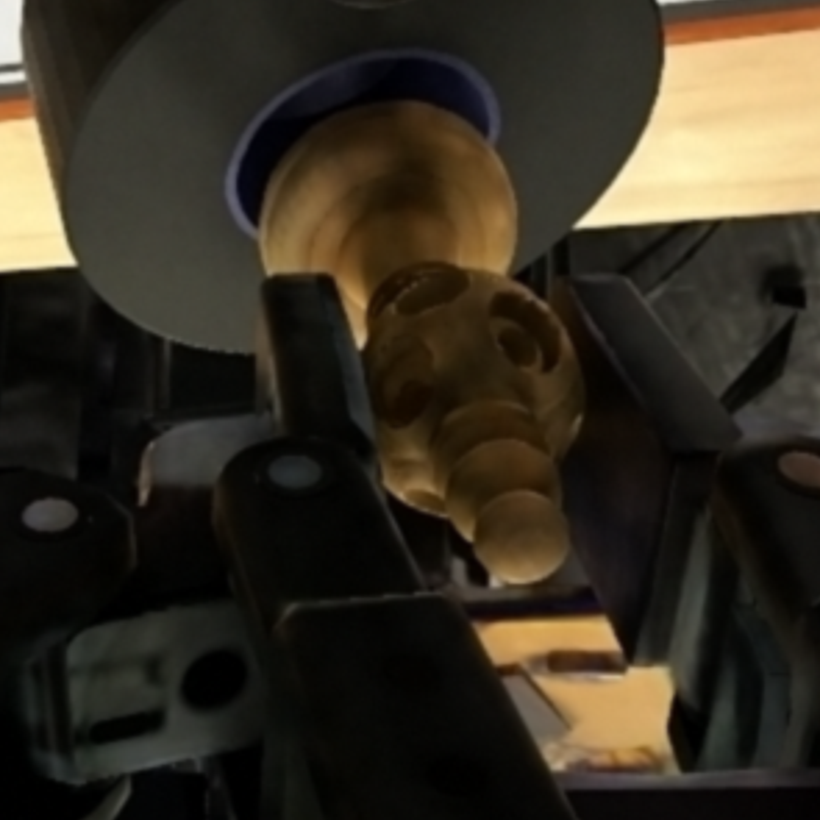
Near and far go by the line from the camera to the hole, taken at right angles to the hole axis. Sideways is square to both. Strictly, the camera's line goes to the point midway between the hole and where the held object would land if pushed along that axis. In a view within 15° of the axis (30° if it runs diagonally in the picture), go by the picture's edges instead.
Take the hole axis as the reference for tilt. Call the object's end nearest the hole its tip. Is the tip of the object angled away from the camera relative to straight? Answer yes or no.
yes
